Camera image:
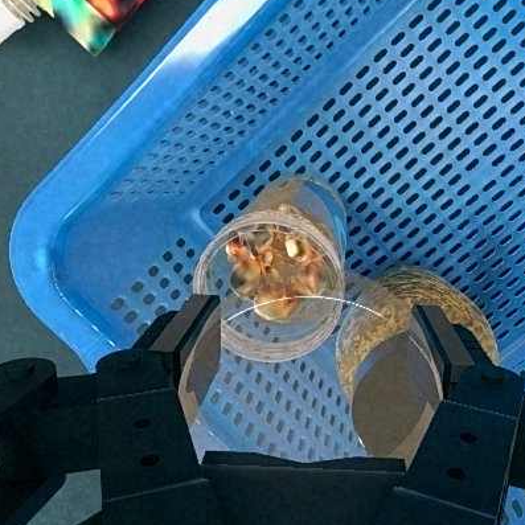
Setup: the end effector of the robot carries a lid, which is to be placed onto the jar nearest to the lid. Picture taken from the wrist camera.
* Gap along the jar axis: 76.3 mm
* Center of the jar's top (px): (267, 294)
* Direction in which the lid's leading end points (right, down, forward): [-0.01, -0.30, 0.95]
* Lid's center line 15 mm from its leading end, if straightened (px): (306, 415)

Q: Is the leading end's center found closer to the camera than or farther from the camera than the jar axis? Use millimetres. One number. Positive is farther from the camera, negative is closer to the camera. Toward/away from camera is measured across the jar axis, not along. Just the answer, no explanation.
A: -14.6
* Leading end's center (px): (312, 378)
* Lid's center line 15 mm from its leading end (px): (310, 415)
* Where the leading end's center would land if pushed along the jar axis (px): (328, 272)

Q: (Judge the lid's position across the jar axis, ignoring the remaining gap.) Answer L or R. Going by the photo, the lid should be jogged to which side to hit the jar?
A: L

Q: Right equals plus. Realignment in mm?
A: -18.7 mm
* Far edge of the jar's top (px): (248, 360)
